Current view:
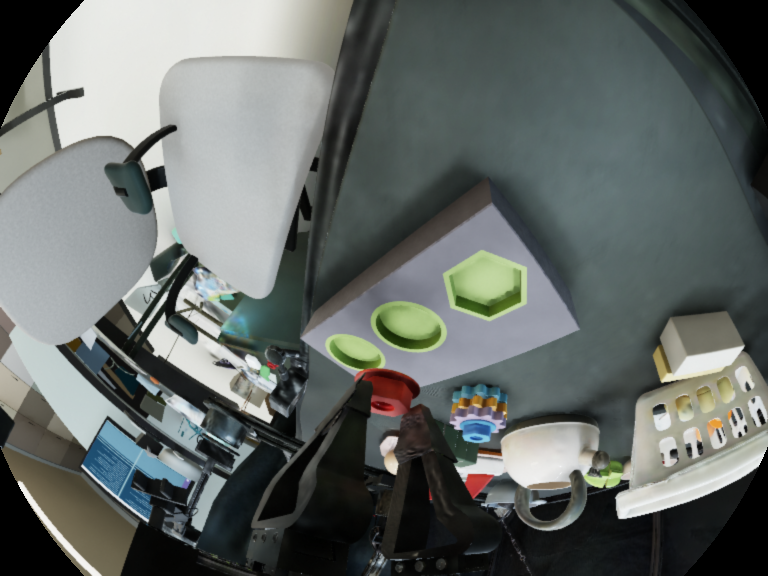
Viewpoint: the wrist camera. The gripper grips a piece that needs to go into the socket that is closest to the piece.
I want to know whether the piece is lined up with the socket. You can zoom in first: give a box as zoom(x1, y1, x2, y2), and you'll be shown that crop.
zoom(330, 280, 510, 460)
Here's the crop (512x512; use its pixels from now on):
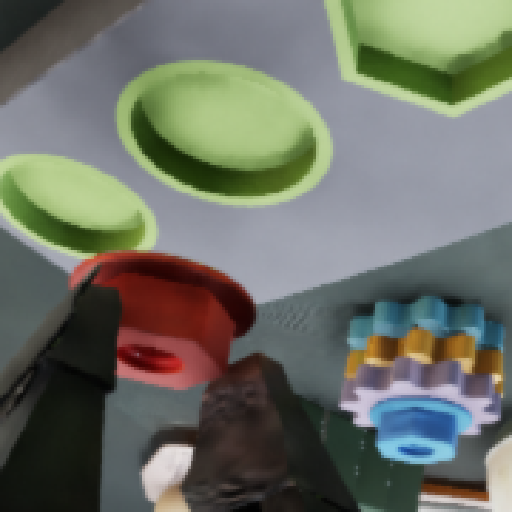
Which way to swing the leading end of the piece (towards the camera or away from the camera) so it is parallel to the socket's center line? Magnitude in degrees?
1° away
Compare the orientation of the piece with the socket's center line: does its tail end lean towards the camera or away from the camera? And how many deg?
1° away
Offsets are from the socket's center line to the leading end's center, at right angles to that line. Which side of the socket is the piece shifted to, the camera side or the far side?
The far side, 6.5 mm.
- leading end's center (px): [163, 296]
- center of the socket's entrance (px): [221, 140]
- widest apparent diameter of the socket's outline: 190 px
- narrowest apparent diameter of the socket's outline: 118 px
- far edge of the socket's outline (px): [206, 192]
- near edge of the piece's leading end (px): [175, 252]
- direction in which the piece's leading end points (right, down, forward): [0.20, -0.68, 0.70]
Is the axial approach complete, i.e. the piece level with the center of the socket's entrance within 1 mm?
no
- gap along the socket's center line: 34.1 mm
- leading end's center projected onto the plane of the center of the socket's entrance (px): [205, 155]
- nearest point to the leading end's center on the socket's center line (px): [181, 284]
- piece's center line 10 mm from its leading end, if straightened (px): [149, 344]
